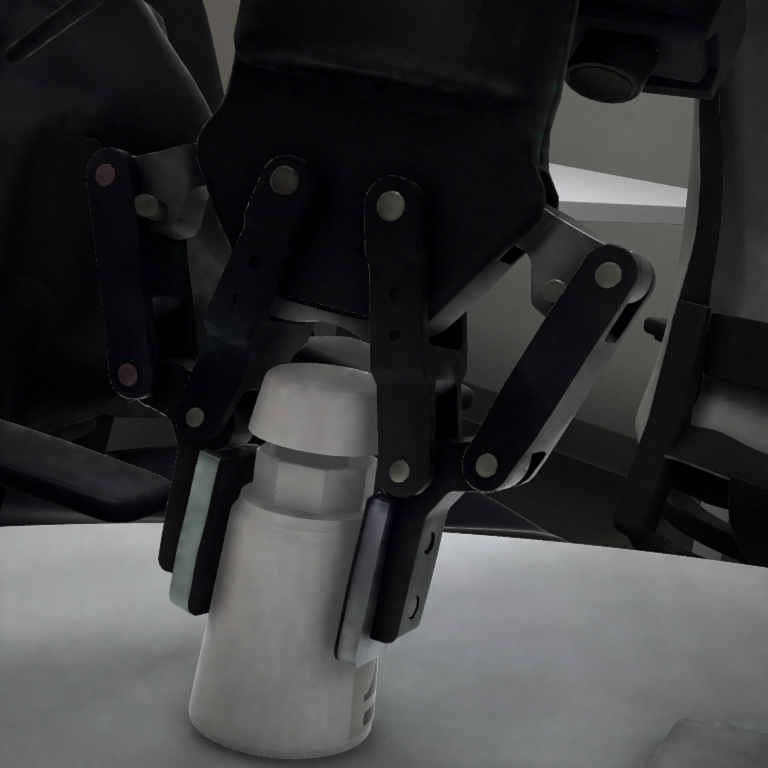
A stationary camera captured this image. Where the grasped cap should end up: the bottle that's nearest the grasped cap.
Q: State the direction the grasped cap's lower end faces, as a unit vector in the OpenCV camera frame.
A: [-0.16, 0.97, 0.20]
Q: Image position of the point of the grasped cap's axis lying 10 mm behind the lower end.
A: (327, 393)
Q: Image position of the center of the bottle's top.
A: (318, 453)
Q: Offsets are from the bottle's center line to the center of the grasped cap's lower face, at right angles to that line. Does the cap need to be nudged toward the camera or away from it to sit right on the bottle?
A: Away from it
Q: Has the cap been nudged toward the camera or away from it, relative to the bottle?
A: Toward it
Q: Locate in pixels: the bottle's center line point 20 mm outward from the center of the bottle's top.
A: (328, 369)
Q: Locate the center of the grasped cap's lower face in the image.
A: (320, 436)
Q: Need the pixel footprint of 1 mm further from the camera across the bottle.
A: 1.1
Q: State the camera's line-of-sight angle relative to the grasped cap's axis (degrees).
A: 76°
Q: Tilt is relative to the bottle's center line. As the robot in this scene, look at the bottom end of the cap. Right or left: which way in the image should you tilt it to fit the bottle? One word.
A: right
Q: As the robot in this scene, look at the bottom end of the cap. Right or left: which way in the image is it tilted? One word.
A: left
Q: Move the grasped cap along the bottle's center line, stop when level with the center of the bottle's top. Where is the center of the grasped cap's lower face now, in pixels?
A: (318, 456)
